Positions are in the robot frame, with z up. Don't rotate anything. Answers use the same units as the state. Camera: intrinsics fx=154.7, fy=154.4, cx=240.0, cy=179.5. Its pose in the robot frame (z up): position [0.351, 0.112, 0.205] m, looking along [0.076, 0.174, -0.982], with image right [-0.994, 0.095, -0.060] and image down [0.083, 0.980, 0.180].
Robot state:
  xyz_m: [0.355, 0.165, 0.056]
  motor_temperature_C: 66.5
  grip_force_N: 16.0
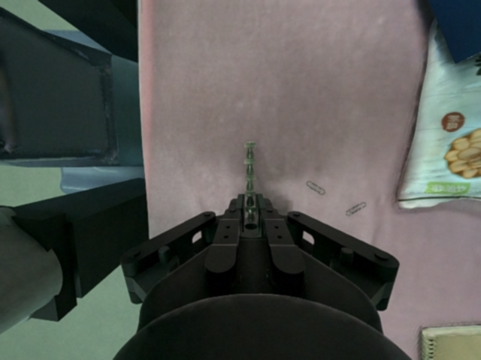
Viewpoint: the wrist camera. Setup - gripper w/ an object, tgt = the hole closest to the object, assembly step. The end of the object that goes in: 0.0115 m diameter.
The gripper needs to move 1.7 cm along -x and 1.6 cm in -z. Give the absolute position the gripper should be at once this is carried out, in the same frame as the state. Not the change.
[0.338, 0.165, 0.040]
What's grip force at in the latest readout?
16.0 N
